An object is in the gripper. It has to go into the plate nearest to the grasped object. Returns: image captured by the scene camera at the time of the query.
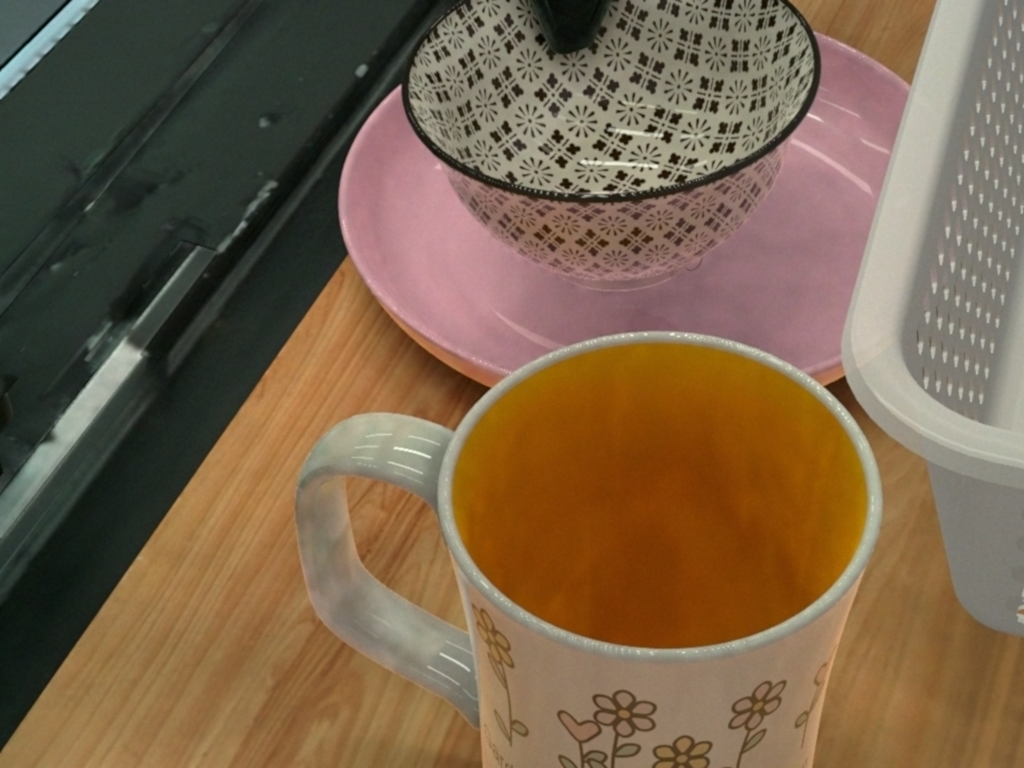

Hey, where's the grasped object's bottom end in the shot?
(620, 236)

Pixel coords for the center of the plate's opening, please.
(651, 176)

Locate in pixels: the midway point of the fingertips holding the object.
(599, 37)

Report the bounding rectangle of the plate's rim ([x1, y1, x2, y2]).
[346, 9, 963, 389]

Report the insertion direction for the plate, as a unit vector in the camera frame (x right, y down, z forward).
[0.04, 0.71, 0.70]

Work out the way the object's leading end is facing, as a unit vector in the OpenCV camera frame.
[0.10, 0.71, 0.70]

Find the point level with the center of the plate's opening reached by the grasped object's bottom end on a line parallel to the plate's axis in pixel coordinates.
(620, 245)

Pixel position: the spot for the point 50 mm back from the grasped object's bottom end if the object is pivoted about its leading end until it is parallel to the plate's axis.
(621, 100)

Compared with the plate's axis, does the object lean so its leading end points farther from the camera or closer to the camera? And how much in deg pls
0 deg

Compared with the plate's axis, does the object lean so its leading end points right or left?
right

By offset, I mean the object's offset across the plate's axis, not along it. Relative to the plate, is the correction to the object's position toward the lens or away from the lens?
Away from the lens

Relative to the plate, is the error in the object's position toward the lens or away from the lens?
Toward the lens

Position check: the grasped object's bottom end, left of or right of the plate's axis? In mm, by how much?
left, 9.2 mm

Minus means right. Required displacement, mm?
-9.2 mm
